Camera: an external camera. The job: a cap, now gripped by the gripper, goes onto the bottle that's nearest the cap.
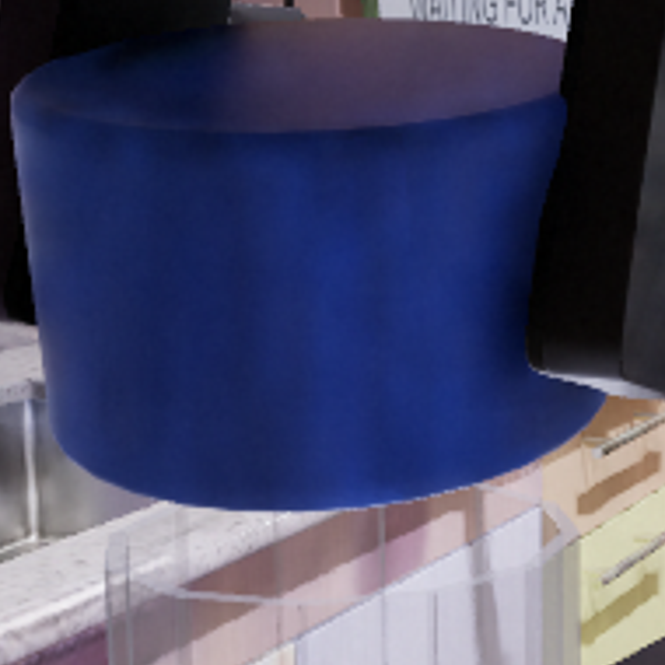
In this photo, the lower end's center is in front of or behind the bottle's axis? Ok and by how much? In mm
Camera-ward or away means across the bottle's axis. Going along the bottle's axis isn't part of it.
In front, 0.1 mm
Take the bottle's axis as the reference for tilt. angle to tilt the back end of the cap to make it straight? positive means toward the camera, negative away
-11°
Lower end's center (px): [340, 399]
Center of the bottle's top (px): [346, 533]
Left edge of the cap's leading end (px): [53, 421]
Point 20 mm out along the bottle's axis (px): [340, 280]
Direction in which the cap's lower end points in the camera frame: [-0.01, 0.94, 0.33]
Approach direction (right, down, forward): [-0.01, 0.99, 0.14]
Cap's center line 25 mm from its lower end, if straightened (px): [332, 74]
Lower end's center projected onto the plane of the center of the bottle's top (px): [343, 533]
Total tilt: 11°
